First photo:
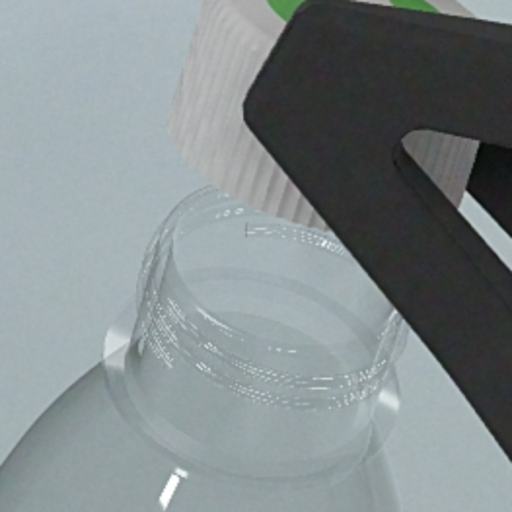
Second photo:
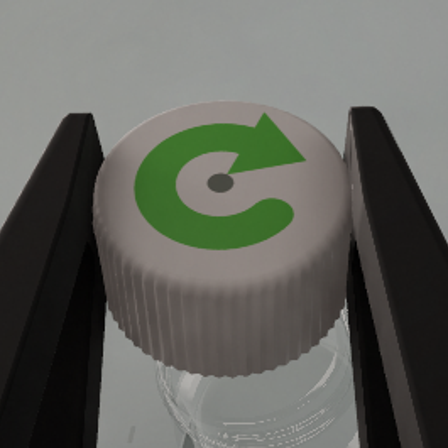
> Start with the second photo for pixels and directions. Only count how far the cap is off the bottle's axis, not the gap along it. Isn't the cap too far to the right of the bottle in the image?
Yes
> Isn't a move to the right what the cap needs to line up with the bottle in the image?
No
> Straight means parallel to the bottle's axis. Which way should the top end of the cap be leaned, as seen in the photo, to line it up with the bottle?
Left
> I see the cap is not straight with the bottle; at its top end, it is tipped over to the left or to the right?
It is tipped to the right.
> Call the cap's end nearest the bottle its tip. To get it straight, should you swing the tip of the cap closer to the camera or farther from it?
closer
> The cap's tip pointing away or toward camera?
away
